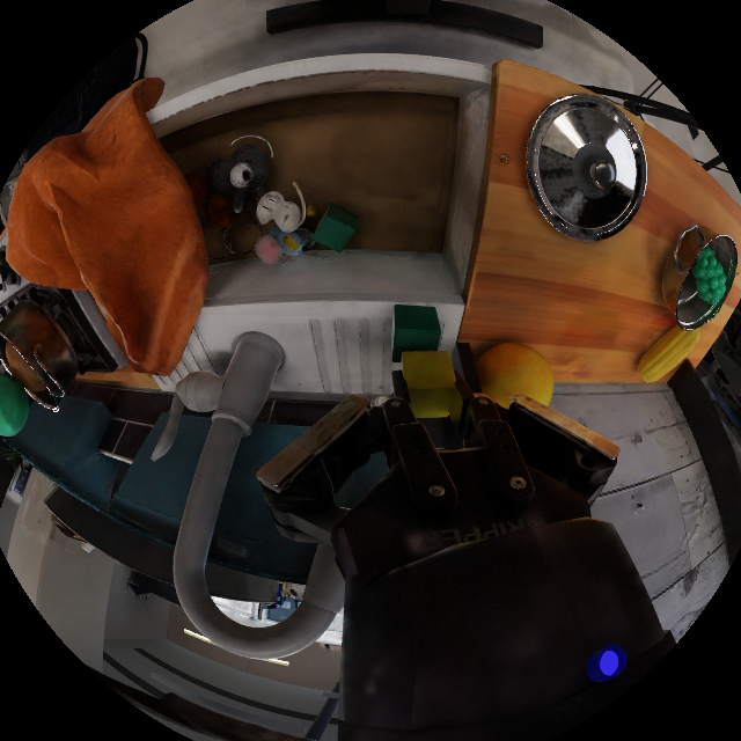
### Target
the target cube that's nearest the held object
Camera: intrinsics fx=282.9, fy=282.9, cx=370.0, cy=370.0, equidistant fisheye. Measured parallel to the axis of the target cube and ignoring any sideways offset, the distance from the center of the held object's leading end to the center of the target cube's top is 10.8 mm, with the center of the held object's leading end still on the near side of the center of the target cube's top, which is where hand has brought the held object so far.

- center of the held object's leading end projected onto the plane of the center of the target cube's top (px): (421,355)
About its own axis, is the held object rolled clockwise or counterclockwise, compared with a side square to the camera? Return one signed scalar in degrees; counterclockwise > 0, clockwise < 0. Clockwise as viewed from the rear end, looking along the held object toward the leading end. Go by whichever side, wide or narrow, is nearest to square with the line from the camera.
-12
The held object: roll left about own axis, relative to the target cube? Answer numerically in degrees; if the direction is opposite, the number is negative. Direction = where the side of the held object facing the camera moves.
3
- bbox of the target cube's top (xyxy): [391, 330, 442, 365]
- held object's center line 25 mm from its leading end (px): (428,398)
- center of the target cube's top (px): (416,348)
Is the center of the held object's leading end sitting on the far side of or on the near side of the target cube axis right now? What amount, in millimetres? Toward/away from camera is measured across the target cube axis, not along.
far side, 6.3 mm
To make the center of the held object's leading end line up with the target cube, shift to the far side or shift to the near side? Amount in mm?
near side, 6.3 mm
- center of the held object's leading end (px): (423,367)
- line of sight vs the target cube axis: 43 degrees
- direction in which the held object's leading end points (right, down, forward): [0.01, -0.74, 0.67]
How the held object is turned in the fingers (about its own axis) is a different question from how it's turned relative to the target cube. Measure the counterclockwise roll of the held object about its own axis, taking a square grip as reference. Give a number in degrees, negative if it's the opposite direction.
1
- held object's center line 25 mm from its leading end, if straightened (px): (426,398)
